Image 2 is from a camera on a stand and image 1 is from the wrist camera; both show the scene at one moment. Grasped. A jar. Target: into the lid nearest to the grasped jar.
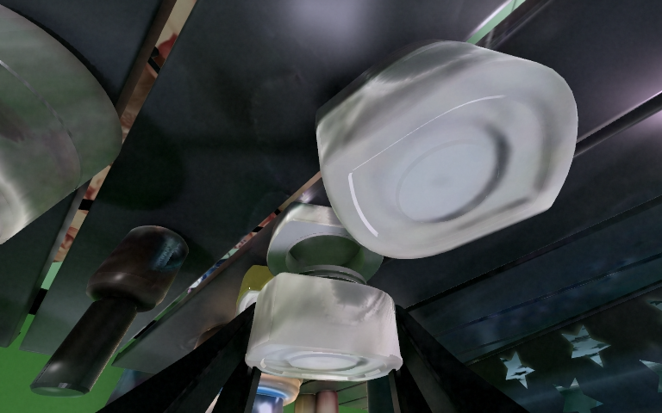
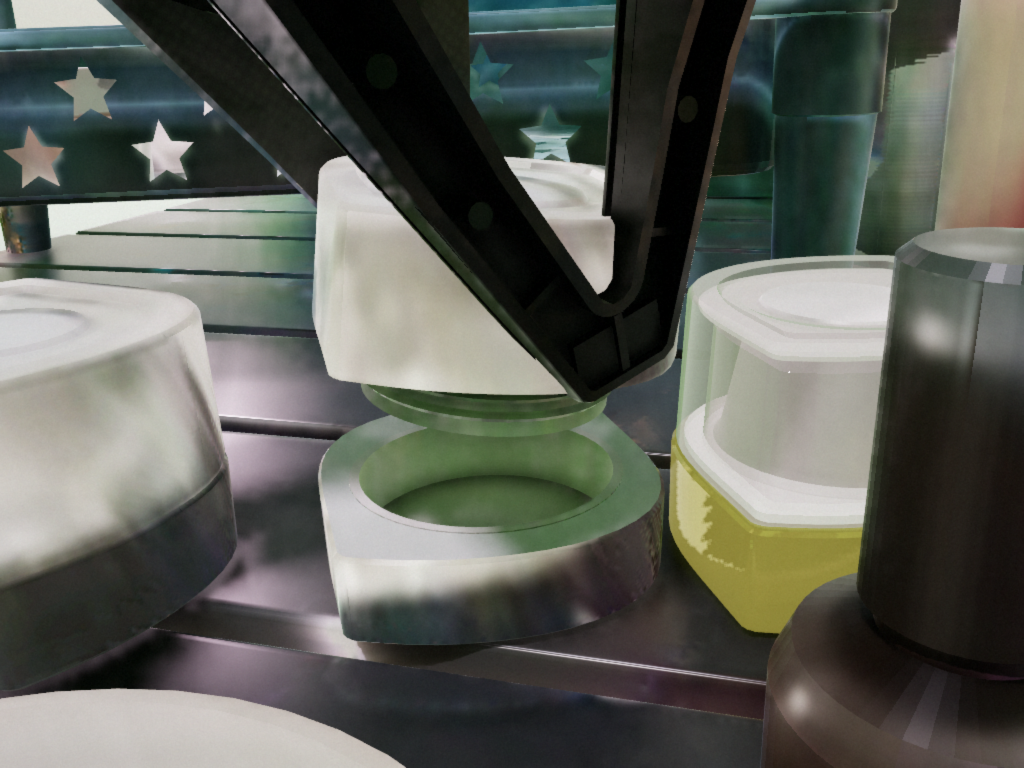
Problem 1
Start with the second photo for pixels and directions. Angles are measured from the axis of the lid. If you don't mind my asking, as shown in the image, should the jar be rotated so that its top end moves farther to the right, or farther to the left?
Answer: Its top end should move 6° farther to the left.
